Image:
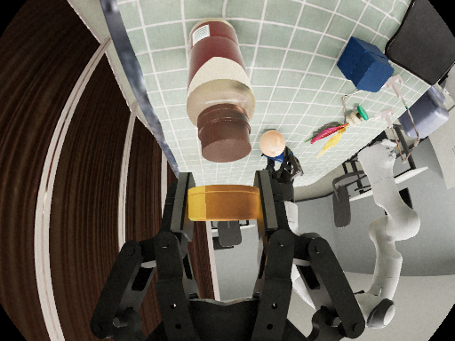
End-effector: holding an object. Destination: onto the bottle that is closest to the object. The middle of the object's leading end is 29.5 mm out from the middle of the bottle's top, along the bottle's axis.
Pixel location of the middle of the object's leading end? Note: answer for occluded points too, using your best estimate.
(223, 190)

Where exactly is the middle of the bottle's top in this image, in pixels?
(226, 152)

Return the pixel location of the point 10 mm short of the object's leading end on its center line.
(224, 208)

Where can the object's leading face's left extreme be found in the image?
(189, 191)

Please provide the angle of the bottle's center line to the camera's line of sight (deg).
63°

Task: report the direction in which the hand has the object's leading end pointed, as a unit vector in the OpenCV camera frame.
[-0.02, -0.96, 0.26]

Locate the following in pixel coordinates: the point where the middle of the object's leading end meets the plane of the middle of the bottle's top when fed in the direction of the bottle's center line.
(218, 145)

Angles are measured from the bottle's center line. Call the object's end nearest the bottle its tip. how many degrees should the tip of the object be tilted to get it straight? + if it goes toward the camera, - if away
-6°

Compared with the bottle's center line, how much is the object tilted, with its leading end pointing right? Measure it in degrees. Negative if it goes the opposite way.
6

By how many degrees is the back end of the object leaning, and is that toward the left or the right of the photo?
6°, toward the left.

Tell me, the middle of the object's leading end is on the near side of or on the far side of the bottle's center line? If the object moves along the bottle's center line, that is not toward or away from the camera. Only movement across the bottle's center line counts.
Near side

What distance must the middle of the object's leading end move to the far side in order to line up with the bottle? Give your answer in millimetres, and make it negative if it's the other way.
11.8

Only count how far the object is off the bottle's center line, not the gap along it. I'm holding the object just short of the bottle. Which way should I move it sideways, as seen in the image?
Right.
